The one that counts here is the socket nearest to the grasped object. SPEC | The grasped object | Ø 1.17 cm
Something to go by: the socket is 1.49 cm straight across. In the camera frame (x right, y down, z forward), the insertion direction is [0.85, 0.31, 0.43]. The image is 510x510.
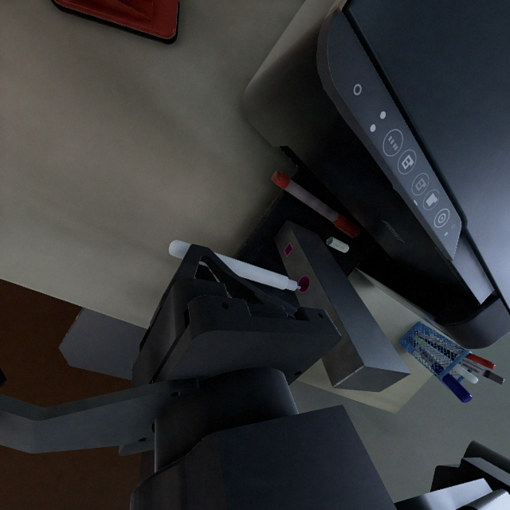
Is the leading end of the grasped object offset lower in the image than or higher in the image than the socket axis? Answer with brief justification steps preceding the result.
Leading end at (300, 288), socket at (303, 283)
Gap along the axis ≈ 3.8 mm
Pushed straight in, it lands at (303, 289)
Its miss has a component of 4.9 px toward the bottom of the picture
Scale that way ≈ 1.09 px/mm
Offset = 4.9 / 1.09 = 4.5 mm
Answer: Lower
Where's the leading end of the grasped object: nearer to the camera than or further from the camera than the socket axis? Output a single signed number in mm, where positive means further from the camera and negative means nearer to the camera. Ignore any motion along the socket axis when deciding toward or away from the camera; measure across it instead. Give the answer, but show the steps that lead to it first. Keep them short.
Leading end at (300, 288), socket at (303, 283)
Gap along the axis ≈ 3.8 mm
Pushed straight in, it lands at (303, 289)
Its miss has a component of 1.5 px nearer to the camera
Scale that way ≈ 0.7 px/mm
Offset = 1.5 / 0.7 = 2.1 mm
Answer: -2.1
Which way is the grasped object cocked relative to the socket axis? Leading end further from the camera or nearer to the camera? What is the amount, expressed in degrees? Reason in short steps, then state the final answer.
If it were straight, the grasped object would be seen about 52° from end-on
It's seen about 53° from end-on
Its tail end leans 53 - 52 = 1° further from the camera, so its leading end points nearer to the camera
Answer: 1° nearer
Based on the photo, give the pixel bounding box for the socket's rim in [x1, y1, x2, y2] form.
[298, 276, 309, 291]
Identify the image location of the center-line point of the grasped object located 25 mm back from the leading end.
(277, 280)
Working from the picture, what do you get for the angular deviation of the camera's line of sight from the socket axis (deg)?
51
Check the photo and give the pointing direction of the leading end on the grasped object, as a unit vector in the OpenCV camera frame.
[0.86, 0.31, 0.41]
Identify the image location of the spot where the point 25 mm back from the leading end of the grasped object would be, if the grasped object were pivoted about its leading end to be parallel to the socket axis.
(278, 280)
